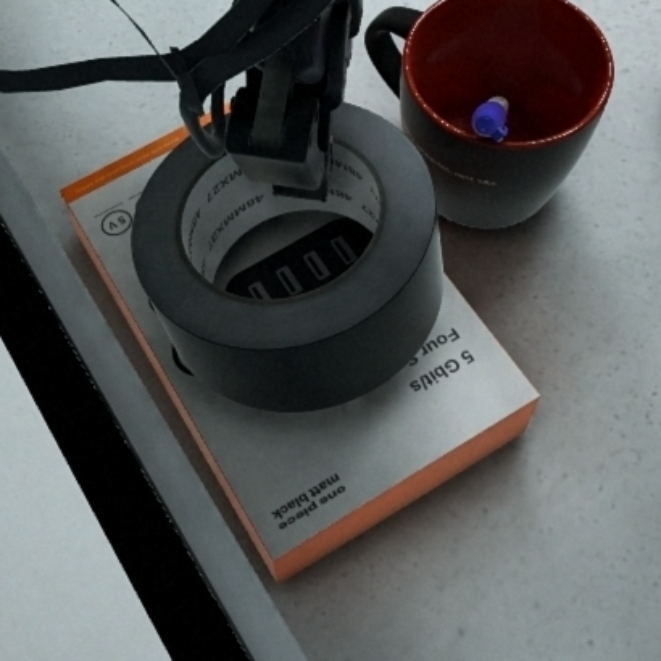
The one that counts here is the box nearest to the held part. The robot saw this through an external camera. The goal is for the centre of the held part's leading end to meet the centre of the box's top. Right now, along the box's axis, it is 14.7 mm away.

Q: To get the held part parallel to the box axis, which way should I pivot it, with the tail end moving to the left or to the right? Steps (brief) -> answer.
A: Lower end at (300, 284)
50 mm back along its center line: (278, 213)
If it were straight, that would be at (298, 225)
The difference has a component of 18.7 px to the left
At about 2.67 px/mm, that's 18.7 / 2.67 = 7.0 mm
Its tail end leans asin(7.0 / 50) = 8° that way, so its lower end points to the right
Answer: Right

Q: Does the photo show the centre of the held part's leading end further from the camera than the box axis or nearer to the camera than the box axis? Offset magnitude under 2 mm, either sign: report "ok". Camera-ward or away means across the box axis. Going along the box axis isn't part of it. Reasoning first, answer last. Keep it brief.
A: Lower end at (300, 284), box at (281, 285)
Gap along the axis ≈ 14.7 mm
Pushed straight on, it lands at (301, 299)
Its miss has a component of 15.3 px nearer to the camera
Scale that way ≈ 2.12 px/mm
Offset = 15.3 / 2.12 = 7.2 mm
Answer: Nearer

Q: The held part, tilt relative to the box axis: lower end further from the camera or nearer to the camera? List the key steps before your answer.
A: If it were straight, the held part would be seen about 26° from end-on
It's seen about 34° from end-on
Its tail end leans 34 - 26 = 8° further from the camera, so its lower end points nearer to the camera
Answer: Nearer

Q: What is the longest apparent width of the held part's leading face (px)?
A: 281 px

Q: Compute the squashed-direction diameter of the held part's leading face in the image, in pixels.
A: 235 px

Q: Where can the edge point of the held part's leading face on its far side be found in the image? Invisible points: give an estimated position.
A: (295, 174)

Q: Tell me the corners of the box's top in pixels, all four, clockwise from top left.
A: (57, 189), (288, 70), (543, 396), (272, 562)

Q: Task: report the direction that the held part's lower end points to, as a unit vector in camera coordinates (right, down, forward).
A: [0.23, 0.60, 0.77]

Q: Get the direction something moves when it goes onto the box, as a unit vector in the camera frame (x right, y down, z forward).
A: [0.09, 0.51, 0.86]

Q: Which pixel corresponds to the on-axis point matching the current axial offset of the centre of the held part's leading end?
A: (280, 269)

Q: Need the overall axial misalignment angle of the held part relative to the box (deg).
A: 11°
